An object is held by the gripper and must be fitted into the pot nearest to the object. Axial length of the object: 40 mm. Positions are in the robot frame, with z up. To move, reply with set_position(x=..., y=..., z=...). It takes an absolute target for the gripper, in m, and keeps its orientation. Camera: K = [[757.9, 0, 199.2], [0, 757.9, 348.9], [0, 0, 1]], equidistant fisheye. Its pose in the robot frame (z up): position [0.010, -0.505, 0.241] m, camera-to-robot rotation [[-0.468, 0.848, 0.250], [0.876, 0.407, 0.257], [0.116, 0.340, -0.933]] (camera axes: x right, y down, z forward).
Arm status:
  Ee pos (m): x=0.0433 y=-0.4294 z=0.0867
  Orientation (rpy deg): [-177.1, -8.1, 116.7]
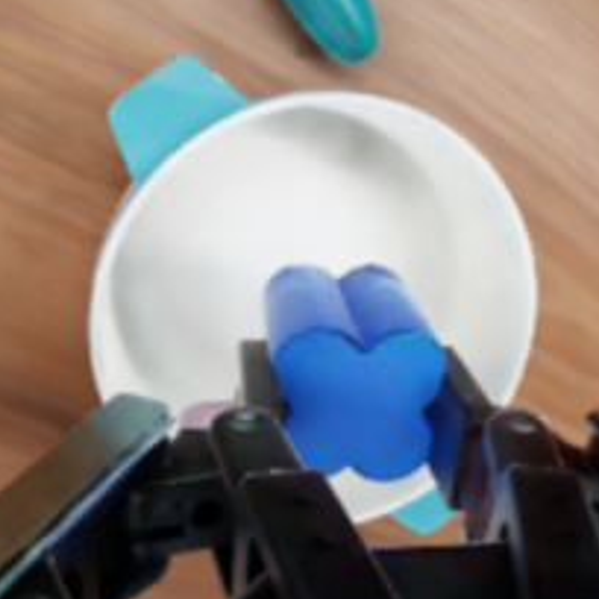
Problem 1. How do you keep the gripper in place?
set_position(x=0.0433, y=-0.4294, z=0.0867)

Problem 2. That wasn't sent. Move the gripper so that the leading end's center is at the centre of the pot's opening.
set_position(x=0.0448, y=-0.4268, z=0.0808)
